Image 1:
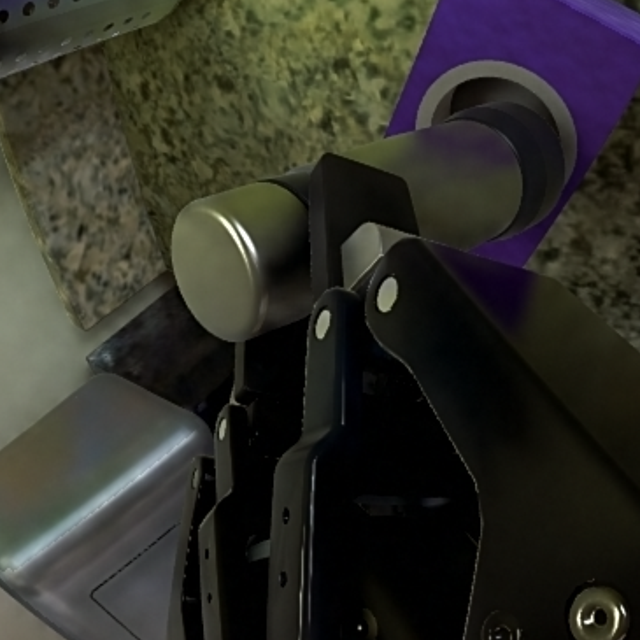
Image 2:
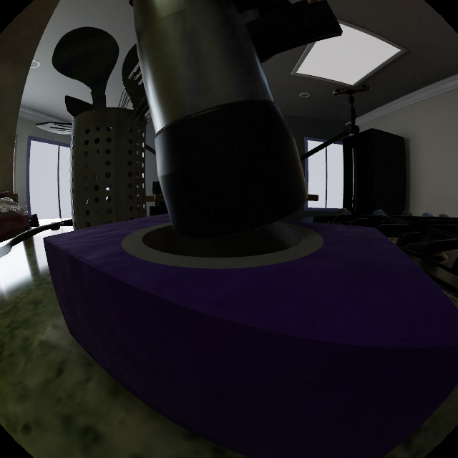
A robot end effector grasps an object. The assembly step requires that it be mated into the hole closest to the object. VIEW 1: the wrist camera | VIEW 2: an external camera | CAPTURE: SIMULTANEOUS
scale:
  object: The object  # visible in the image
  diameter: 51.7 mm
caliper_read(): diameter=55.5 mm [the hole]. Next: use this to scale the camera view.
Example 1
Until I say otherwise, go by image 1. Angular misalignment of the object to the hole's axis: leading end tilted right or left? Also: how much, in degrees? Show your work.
Leading end at (505, 166)
50 mm back along its center line: (441, 191)
If it were straight, that would be at (467, 232)
The difference has a component of 31.3 px left
At about 3.01 px/mm, that's 31.3 / 3.01 = 10.4 mm
Its tail end leans asin(10.4 / 50) = 12° that way, so its leading end points right
So: right, 12°
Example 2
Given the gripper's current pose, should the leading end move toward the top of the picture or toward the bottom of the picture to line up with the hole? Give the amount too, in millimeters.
up, 5.6 mm
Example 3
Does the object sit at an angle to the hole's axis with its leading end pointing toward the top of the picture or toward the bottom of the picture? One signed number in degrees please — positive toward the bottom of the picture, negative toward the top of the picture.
+13
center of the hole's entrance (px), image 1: (493, 142)
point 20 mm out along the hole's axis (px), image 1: (479, 162)
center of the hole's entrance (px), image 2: (222, 232)
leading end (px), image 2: (239, 208)
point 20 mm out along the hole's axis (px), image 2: (221, 174)
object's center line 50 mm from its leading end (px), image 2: (204, 80)
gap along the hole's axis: 7.8 mm
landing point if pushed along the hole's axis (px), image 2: (239, 228)
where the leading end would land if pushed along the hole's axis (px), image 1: (509, 158)
